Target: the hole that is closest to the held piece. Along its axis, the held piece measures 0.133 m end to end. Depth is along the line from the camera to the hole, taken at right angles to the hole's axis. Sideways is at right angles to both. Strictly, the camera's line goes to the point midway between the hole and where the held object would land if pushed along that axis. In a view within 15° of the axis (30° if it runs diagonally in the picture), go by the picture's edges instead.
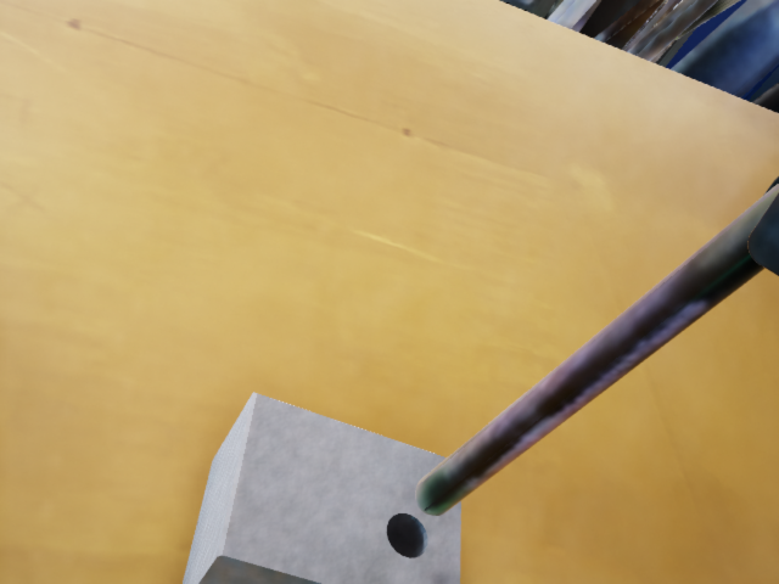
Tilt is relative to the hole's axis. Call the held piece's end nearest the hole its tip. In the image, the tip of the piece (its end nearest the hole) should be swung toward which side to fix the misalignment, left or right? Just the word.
right
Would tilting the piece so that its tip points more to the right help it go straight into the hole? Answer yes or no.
yes
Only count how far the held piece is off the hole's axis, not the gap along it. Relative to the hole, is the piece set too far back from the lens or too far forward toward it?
Too far back from the lens, 3.1 mm.
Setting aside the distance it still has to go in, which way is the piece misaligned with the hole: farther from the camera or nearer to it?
Farther
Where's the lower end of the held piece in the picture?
(427, 500)
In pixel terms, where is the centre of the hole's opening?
(407, 535)
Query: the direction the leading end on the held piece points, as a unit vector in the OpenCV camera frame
[-0.54, 0.58, 0.61]
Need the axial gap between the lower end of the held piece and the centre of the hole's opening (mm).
9.7 mm
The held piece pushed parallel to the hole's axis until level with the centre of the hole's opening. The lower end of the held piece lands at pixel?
(408, 520)
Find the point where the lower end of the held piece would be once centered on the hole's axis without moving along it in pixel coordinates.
(426, 515)
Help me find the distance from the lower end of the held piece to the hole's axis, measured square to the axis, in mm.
3.8 mm
